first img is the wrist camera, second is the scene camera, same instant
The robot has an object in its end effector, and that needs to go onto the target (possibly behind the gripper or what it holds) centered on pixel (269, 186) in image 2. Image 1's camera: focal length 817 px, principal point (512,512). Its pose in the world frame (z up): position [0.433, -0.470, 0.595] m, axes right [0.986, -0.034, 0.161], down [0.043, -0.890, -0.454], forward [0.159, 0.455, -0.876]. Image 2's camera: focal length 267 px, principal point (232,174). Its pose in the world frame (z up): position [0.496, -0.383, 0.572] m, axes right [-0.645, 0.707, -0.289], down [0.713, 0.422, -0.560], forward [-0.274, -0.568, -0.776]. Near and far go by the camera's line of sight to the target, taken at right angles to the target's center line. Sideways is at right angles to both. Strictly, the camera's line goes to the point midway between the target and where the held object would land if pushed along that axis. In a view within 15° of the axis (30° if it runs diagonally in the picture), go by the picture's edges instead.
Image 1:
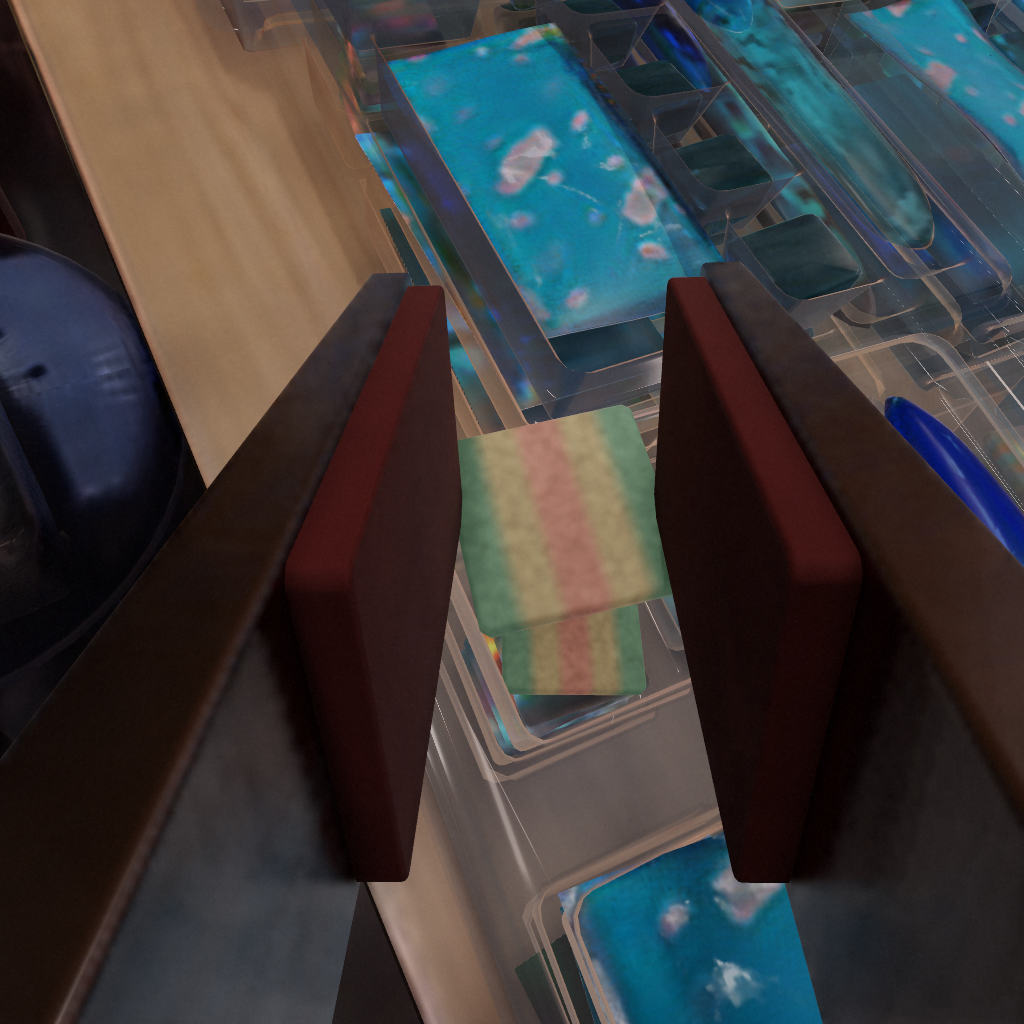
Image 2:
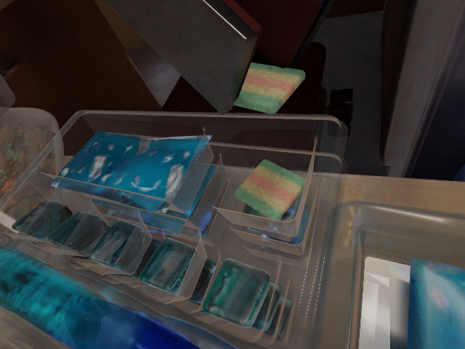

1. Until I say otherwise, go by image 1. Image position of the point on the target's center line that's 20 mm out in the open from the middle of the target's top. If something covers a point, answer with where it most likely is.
(608,563)
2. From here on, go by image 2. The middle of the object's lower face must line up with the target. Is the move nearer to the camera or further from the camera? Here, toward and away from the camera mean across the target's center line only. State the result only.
Nearer
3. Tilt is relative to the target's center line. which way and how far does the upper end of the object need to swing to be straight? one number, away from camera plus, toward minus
-6°
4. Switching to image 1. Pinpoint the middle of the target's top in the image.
(572,618)
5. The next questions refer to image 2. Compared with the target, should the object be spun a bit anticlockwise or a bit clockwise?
clockwise
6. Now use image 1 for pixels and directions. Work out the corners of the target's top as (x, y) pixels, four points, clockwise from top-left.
(499,548), (633,553), (649,692), (504,691)
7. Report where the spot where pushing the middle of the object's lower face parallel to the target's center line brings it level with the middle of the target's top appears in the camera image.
(503,639)
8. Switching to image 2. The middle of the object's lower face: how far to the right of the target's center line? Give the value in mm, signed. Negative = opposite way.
5.9
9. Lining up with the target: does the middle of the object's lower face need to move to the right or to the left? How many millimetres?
Left, 5.9 mm
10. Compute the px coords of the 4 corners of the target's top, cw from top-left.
(264,157), (308,179), (275,221), (232,193)
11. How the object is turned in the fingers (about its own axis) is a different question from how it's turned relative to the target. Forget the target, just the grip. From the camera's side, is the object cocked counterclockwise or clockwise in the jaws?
counterclockwise
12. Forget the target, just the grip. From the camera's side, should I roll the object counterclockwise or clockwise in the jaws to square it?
clockwise
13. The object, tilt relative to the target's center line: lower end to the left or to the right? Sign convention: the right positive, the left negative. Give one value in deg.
-10
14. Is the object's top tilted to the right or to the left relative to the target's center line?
Right
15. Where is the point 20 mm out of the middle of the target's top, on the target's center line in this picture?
(258,155)
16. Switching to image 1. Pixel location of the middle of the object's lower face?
(560,521)
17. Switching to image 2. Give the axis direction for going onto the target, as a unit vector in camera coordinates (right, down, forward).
[0.29, 0.56, 0.78]
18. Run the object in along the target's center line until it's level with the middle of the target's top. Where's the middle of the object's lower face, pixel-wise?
(277,164)
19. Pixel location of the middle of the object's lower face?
(258,89)
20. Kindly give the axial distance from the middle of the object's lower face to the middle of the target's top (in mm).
38.0 mm
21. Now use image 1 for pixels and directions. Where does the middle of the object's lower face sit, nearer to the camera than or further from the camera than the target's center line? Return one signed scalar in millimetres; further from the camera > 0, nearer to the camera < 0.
-8.3
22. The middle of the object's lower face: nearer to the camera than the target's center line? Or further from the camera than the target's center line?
Nearer
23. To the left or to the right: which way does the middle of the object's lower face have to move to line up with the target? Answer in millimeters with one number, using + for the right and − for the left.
7.1
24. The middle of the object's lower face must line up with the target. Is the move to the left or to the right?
Right
